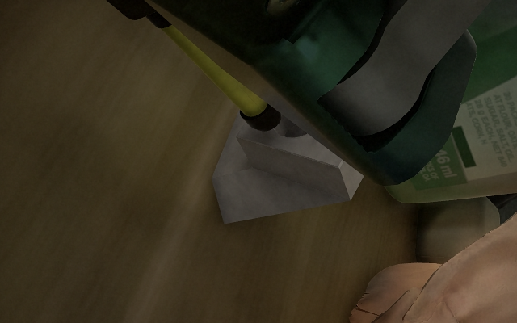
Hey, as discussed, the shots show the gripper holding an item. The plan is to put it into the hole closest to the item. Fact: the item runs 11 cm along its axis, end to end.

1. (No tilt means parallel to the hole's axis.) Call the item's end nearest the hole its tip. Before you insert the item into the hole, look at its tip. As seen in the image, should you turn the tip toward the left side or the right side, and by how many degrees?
The left side, 9 degrees

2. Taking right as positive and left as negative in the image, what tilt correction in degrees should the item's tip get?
-9°

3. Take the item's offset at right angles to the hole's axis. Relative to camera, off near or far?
Near
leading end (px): [268, 120]
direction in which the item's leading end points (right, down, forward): [0.47, 0.57, 0.68]
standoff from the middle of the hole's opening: 5.8 mm
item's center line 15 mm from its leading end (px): [247, 92]
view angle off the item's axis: 50 degrees

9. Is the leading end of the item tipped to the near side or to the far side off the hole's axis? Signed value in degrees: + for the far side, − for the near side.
-6

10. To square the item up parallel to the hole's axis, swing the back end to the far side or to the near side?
near side
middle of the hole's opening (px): [296, 117]

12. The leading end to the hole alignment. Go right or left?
right

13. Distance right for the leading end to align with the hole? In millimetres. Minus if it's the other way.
9.6
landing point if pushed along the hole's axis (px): [273, 131]
